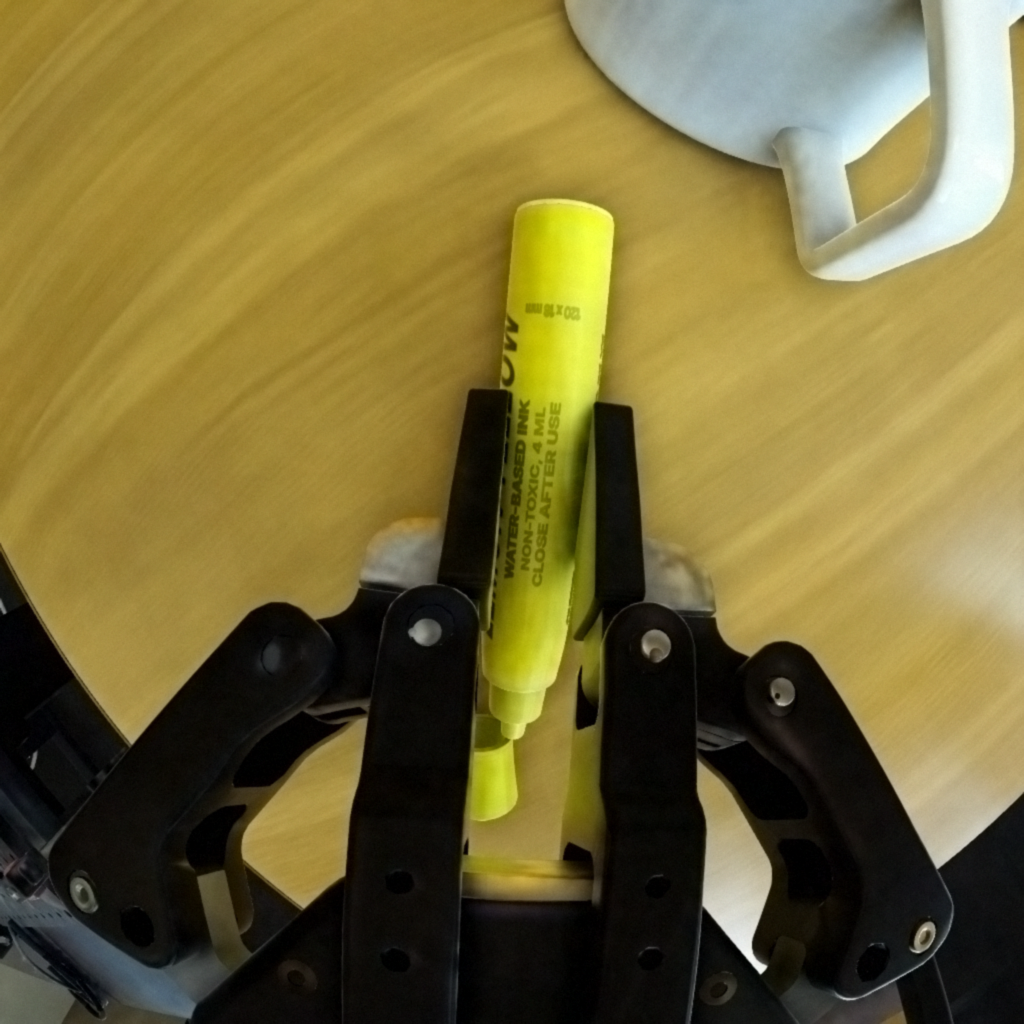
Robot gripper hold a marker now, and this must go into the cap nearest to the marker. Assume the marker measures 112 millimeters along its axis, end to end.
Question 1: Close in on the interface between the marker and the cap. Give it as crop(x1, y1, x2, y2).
crop(430, 600, 620, 790)
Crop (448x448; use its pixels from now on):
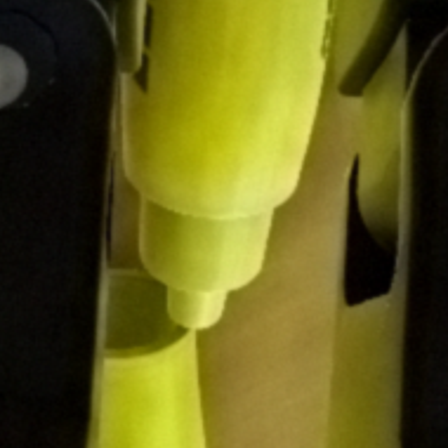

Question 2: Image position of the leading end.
[192, 327]

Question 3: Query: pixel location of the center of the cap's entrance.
[118, 310]

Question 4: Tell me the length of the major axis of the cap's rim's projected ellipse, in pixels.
126 px

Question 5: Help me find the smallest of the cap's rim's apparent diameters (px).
73 px

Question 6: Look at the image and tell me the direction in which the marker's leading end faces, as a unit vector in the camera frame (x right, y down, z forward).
[-0.09, 0.96, 0.26]

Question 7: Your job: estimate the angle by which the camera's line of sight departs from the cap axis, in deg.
53 deg

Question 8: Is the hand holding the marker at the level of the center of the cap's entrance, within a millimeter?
yes

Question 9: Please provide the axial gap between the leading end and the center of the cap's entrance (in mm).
0.6 mm

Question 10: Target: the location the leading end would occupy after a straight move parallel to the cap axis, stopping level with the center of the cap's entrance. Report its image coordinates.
[192, 331]

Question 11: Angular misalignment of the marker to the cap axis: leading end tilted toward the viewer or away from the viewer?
away

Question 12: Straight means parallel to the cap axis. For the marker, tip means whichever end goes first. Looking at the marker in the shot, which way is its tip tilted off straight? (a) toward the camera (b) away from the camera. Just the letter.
b

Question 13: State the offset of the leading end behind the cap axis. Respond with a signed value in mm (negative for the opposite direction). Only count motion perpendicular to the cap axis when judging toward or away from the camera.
-3.6

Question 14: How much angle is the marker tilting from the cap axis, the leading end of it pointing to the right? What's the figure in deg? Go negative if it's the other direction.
-4
